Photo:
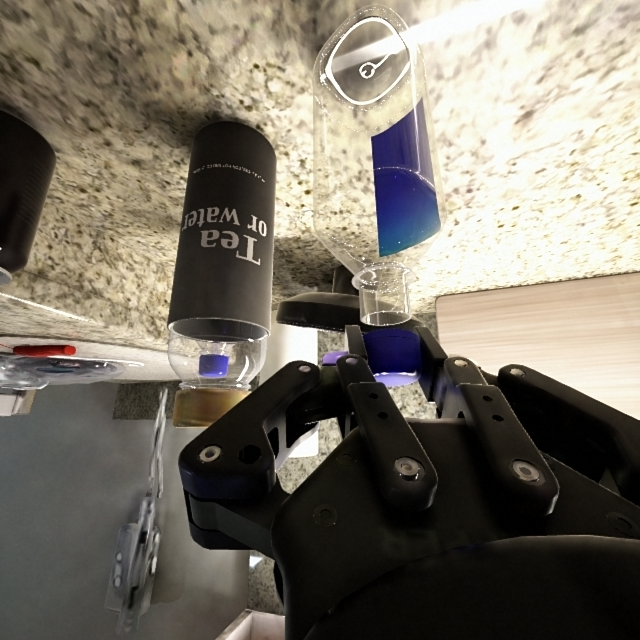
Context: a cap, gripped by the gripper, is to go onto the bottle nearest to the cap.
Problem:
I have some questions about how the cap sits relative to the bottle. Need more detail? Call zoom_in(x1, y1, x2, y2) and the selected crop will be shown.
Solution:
zoom_in(330, 280, 460, 410)
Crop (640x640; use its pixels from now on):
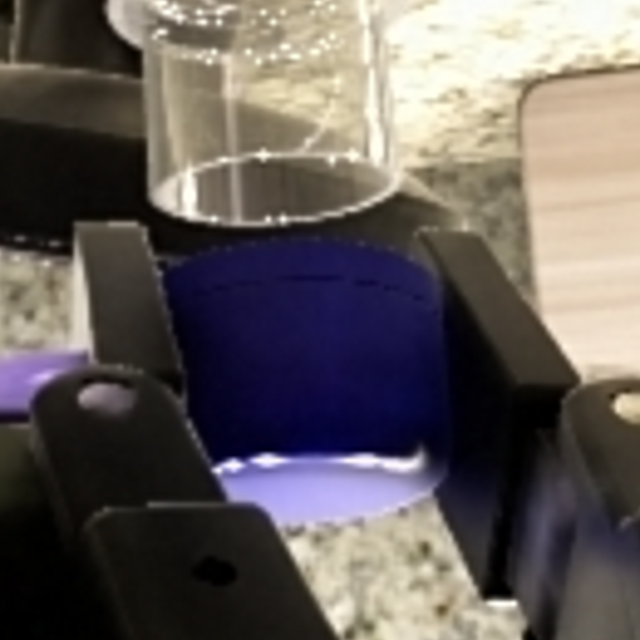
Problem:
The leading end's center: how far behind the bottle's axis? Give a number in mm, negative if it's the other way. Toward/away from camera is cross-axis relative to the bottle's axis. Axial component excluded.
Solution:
2
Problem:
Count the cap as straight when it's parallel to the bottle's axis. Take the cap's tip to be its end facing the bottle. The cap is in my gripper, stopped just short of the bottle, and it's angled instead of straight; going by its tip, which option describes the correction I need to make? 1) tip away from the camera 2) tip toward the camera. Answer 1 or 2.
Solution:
2
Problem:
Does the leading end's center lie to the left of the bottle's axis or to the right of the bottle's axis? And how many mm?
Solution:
0 mm
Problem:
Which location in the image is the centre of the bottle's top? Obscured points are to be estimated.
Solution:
(274, 189)
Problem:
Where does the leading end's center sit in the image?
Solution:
(284, 299)
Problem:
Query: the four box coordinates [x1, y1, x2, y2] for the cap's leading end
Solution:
[136, 237, 438, 351]
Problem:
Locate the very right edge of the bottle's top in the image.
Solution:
(403, 180)
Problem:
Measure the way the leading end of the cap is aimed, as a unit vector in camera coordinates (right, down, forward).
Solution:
[0.02, -0.90, 0.44]
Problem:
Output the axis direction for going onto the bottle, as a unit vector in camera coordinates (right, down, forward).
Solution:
[-0.01, -0.95, 0.30]
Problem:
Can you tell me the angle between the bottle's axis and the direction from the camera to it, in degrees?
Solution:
73
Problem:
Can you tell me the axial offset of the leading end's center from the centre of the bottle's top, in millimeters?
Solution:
11
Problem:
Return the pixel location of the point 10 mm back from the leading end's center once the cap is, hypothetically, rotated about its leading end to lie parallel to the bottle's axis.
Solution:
(291, 397)
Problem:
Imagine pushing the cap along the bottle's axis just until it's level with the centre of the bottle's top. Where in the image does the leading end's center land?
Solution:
(276, 194)
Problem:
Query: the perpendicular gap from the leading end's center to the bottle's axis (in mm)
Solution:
2
